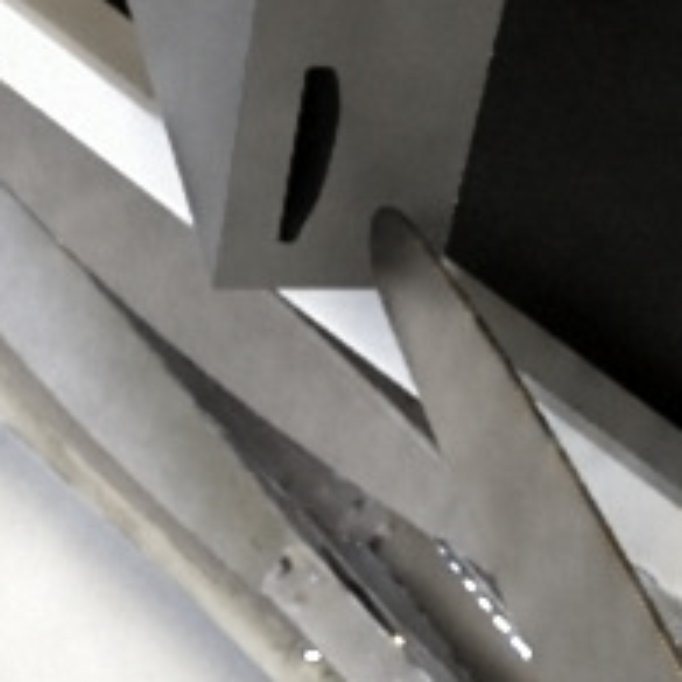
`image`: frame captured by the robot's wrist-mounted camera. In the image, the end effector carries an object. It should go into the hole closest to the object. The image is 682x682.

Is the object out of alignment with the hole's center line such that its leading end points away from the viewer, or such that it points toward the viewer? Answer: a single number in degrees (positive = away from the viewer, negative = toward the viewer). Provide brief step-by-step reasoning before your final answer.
Leading end at [374, 223]
50 mm back along its center line: [581, 600]
If it were straight, that would be at [535, 632]
The difference has a component of 11.2 px toward the viewer
At about 8.56 px/mm, that's 11.2 / 8.56 = 1.3 mm
Its tail end leans asin(1.3 / 50) = 1° that way, so its leading end points away from the viewer
Final answer: 1

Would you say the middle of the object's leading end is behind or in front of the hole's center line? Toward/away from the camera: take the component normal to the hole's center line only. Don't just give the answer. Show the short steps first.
Leading end at [374, 223], hole at [311, 157]
Gap along the axis ≈ 2.4 mm
Pushed straight in, it lands at [368, 207]
Its miss has a component of 66.5 px away from the viewer
Scale that way ≈ 9.09 px/mm
Offset = 66.5 / 9.09 = 7.3 mm
Final answer: behind

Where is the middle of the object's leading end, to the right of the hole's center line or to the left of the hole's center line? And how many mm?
right, 3.1 mm

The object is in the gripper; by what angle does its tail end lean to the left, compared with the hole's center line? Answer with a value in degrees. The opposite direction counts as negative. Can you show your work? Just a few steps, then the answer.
Leading end at [374, 223]
50 mm back along its center line: [581, 600]
If it were straight, that would be at [535, 632]
The difference has a component of 54.0 px to the right
At about 13.69 px/mm, that's 54.0 / 13.69 = 3.9 mm
Its tail end leans asin(3.9 / 50) = 4° that way, so its leading end points to the left
Final answer: -4

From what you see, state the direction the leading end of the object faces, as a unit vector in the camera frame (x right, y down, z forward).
[-0.37, -0.65, 0.66]

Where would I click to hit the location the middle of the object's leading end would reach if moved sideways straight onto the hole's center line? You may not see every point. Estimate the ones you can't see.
[317, 173]
